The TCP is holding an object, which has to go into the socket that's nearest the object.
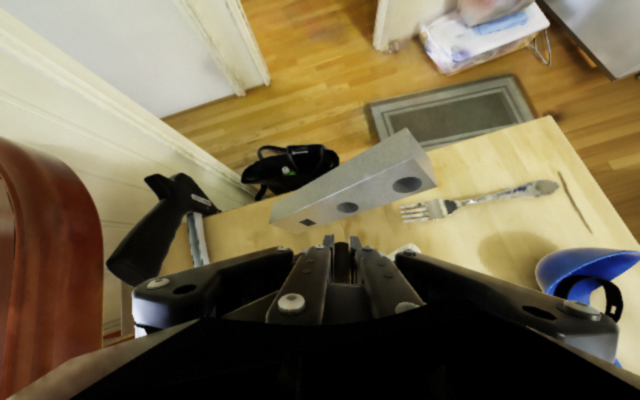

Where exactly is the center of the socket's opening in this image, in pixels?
(347, 207)

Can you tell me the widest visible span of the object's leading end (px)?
19 px

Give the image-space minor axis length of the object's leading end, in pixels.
10 px

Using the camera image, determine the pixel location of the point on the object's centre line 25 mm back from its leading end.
(341, 278)

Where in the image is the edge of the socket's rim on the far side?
(347, 212)

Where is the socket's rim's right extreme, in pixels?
(358, 208)

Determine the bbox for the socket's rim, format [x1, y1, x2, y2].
[336, 202, 358, 212]

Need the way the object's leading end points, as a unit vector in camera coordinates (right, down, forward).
[0.08, -0.73, 0.68]

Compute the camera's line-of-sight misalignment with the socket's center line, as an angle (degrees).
61°

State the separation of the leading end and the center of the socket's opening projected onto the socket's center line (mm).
32 mm

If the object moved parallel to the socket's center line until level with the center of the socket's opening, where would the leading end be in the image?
(342, 209)

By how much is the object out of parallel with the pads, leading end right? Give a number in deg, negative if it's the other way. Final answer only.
0

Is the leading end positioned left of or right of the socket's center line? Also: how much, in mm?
left, 4 mm

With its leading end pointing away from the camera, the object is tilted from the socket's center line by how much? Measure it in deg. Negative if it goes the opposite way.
+12

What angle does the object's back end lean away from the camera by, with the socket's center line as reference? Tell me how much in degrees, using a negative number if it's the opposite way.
-12

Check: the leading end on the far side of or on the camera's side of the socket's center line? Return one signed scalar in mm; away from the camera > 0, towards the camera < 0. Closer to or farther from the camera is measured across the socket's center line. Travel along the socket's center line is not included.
+3

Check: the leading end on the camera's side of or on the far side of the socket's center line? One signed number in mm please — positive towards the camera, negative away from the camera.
-3

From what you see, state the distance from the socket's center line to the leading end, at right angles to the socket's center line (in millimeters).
5 mm
